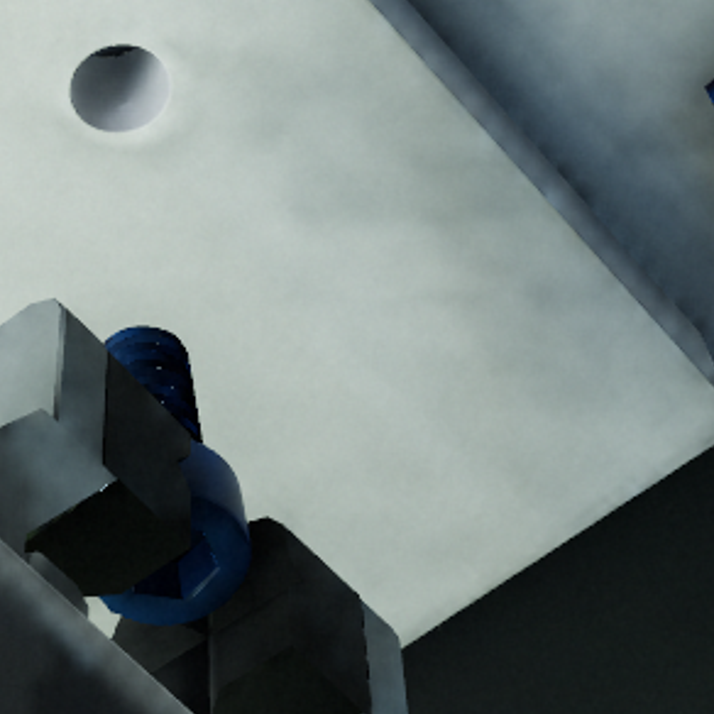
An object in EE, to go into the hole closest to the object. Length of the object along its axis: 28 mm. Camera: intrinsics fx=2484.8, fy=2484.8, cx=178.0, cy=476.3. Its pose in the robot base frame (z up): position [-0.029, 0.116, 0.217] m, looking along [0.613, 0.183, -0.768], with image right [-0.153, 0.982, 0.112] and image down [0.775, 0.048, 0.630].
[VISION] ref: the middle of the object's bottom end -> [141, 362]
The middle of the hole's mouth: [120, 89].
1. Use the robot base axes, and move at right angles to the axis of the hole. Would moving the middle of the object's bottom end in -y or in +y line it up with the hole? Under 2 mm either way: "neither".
neither
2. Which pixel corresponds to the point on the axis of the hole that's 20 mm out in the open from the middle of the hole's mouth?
[142, 210]
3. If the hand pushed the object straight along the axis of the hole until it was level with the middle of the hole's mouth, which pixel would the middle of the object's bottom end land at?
[108, 170]
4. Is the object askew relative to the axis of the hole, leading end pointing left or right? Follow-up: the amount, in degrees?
right, 1°
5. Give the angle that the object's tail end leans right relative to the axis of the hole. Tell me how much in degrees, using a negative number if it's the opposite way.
-1
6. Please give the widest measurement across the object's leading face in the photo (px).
97 px
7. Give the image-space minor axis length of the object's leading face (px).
81 px
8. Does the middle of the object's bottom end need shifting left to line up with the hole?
no
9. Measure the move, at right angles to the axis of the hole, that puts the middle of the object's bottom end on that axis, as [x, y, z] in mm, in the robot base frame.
[-8.6, -0.1, 0.0]
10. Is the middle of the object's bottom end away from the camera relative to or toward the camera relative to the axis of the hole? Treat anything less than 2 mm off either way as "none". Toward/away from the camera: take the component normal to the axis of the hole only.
away
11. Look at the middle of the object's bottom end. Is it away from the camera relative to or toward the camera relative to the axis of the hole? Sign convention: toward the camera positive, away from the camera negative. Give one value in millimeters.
-8
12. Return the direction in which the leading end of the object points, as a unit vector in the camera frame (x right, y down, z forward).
[-0.08, -0.57, 0.82]
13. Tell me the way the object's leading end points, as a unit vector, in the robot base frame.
[0.07, 0.04, -1.00]
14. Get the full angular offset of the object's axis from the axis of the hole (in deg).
5°
